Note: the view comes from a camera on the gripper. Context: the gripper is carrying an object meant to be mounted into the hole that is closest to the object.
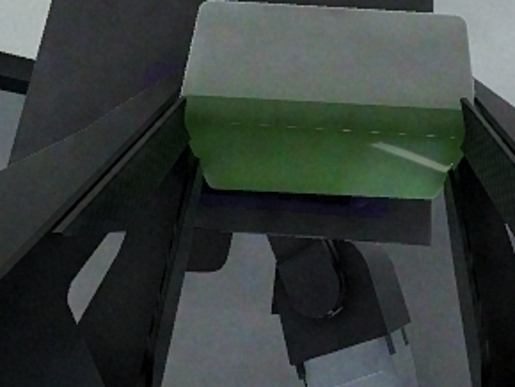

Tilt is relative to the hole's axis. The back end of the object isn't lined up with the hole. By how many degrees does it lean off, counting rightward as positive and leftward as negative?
-10°
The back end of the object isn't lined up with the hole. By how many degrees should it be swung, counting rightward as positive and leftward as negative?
+10°
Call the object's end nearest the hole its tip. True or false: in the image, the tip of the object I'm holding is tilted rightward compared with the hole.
True
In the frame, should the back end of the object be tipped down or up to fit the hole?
down
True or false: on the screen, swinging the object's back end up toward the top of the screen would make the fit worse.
True
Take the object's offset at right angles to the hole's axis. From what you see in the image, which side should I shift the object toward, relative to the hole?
The left
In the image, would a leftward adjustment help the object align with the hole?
Yes
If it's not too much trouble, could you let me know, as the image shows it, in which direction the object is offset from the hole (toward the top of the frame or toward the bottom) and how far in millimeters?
Toward the bottom of the frame, 1.1 mm
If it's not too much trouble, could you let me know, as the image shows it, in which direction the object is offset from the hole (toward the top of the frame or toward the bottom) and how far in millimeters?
Toward the bottom of the frame, 1.1 mm
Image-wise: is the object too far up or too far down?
Too far down
